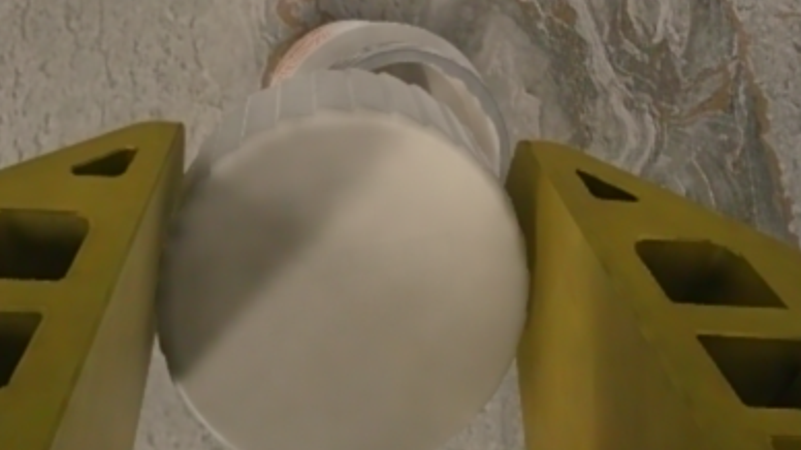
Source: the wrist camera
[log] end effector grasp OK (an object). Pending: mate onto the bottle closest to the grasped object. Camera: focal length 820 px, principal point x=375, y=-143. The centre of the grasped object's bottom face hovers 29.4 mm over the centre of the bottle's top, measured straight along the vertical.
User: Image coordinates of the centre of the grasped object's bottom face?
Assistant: x=339, y=231
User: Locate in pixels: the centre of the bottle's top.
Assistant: x=408, y=159
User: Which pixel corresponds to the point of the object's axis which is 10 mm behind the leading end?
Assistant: x=343, y=272
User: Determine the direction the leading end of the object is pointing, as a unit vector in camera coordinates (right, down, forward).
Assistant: [-0.09, -0.01, 1.00]
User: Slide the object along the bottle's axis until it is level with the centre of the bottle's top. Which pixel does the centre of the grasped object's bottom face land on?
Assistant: x=319, y=184
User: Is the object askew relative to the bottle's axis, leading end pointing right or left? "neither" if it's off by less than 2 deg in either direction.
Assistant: right
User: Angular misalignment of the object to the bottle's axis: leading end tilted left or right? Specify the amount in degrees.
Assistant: right, 3 deg
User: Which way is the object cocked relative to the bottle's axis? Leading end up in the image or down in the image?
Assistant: up
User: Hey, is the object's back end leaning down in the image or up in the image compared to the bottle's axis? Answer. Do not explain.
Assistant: down
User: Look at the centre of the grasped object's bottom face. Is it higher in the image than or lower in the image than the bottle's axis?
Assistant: lower
